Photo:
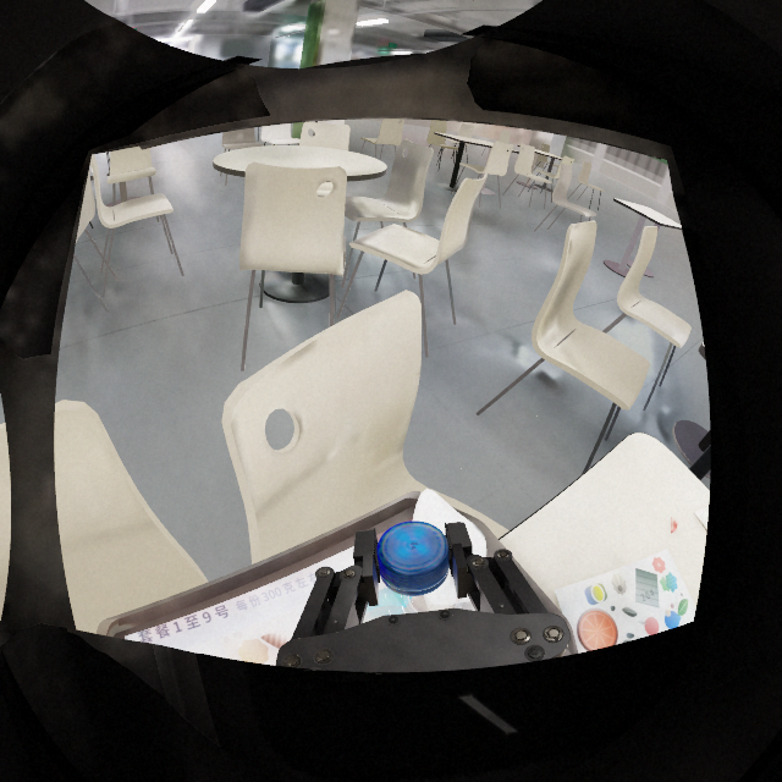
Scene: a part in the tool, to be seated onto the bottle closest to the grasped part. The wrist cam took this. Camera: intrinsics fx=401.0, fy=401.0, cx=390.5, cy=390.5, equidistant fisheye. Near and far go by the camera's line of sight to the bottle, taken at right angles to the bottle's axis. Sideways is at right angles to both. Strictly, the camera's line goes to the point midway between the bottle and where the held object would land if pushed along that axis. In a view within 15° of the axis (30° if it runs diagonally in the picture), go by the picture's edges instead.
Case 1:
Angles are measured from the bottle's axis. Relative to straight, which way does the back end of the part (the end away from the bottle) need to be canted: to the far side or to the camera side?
Camera side

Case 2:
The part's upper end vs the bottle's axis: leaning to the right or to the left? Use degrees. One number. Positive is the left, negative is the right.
20

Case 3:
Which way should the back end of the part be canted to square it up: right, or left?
It should be canted right.

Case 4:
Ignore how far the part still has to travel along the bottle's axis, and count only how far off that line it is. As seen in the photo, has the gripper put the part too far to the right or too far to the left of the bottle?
It has put it too far to the left.

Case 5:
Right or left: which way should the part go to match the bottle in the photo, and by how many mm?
Right, 15 mm
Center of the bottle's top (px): [442, 583]
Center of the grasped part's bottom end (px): [414, 568]
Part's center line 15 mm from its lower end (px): [412, 548]
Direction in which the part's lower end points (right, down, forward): [0.08, 0.88, 0.47]
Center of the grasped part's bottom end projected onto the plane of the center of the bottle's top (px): [408, 578]
